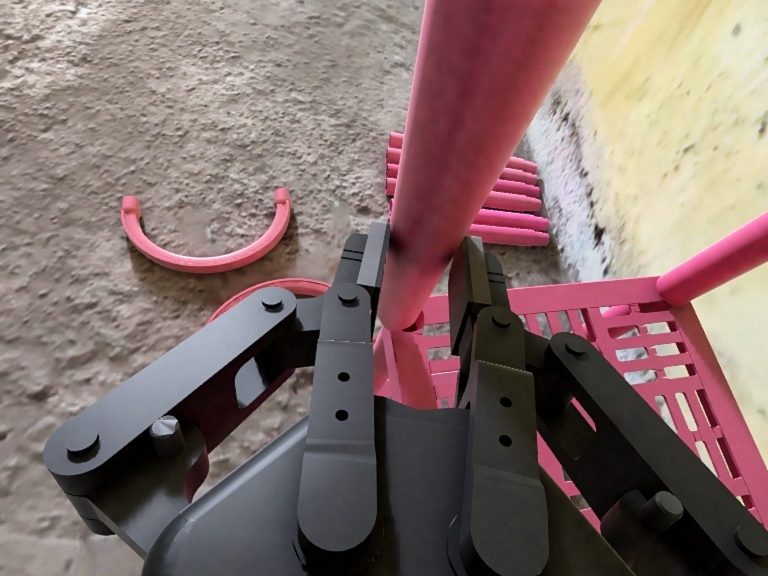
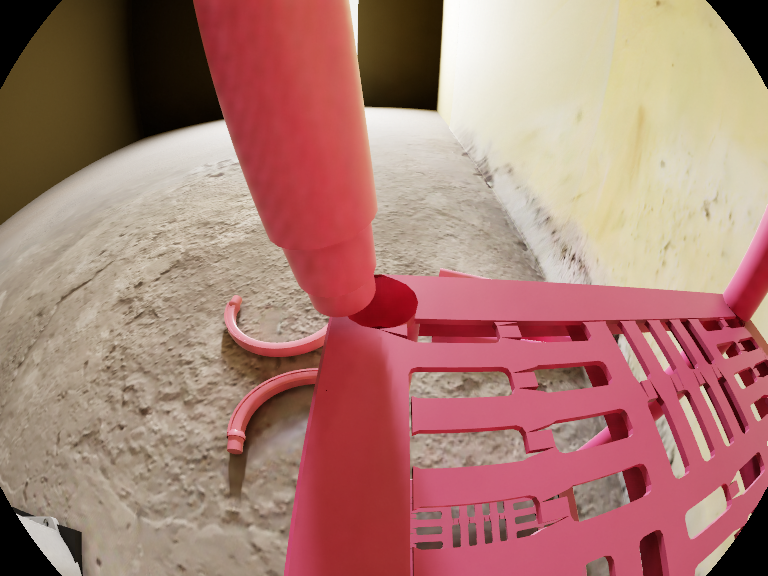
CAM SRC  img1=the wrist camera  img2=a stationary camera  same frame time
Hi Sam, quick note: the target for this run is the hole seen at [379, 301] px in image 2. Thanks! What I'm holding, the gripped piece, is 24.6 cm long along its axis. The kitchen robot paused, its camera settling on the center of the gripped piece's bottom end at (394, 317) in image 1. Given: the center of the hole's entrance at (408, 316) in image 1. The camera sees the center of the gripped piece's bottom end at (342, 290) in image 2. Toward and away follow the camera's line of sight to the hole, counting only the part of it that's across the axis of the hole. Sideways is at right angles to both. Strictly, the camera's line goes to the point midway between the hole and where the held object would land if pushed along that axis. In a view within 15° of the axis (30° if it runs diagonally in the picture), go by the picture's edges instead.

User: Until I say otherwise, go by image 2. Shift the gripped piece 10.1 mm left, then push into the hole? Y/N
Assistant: No. That move goes the wrong way. Tilt the gripped piece's tail end 8° right and 7° away from the camera, pivoting on its leading end. Move the gripped piece 10.1 mm right. Then slide it straight in.
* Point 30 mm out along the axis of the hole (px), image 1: (418, 298)
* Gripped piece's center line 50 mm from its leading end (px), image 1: (401, 296)
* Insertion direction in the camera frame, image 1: [-0.15, 0.41, 0.90]
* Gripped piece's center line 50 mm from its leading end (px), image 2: (292, 98)
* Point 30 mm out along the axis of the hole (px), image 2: (381, 200)
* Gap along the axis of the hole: 4.3 mm
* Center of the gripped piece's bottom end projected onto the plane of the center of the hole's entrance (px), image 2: (343, 302)
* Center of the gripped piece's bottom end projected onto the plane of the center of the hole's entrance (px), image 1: (393, 319)
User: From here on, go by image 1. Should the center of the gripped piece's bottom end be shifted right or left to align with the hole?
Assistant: Right
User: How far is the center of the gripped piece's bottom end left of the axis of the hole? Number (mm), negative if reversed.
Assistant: 7.3
